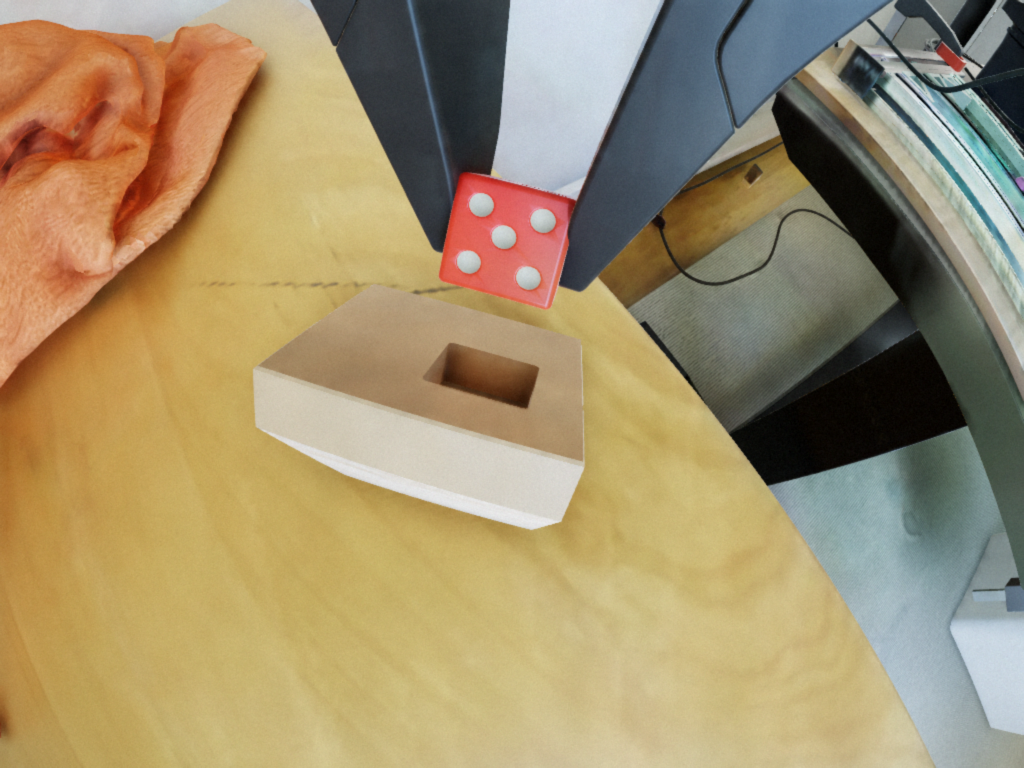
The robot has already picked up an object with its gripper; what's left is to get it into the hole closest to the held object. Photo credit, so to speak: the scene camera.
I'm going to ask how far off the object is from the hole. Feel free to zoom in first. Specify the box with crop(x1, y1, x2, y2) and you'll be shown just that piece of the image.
crop(290, 110, 710, 530)
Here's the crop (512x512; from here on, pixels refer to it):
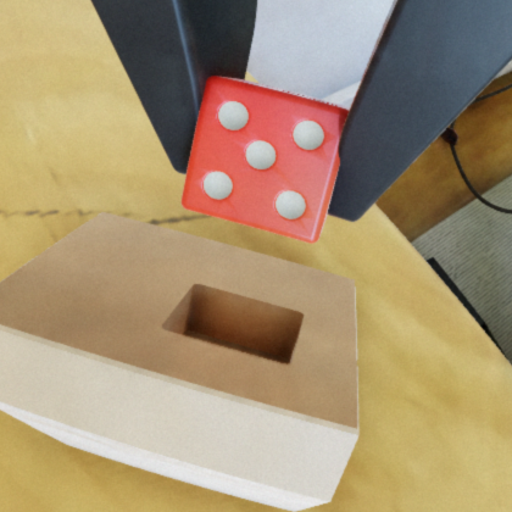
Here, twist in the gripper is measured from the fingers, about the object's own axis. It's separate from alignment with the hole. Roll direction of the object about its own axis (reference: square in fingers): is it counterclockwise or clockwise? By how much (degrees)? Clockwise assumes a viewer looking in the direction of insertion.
Counterclockwise, 4 degrees
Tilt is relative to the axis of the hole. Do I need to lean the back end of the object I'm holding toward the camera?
Yes.
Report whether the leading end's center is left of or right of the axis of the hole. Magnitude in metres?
Left, 0.0008 m
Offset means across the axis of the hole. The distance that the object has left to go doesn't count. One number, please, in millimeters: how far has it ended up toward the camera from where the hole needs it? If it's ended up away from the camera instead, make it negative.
+10.5 mm
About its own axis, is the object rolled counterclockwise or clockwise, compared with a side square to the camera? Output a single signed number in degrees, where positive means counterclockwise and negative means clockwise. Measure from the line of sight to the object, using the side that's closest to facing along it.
-5
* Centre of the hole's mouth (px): (238, 320)
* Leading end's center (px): (258, 213)
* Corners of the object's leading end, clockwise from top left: (178, 209), (209, 186), (325, 218), (320, 248)
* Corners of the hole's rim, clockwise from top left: (191, 281), (304, 313), (294, 366), (160, 328)
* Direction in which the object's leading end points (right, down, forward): [-0.24, 0.87, 0.43]
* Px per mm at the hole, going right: 6.8
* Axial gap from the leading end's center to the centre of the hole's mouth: 0.0195 m
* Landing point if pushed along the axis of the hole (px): (224, 353)
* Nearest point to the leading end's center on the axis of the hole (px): (269, 195)
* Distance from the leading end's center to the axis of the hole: 0.0105 m
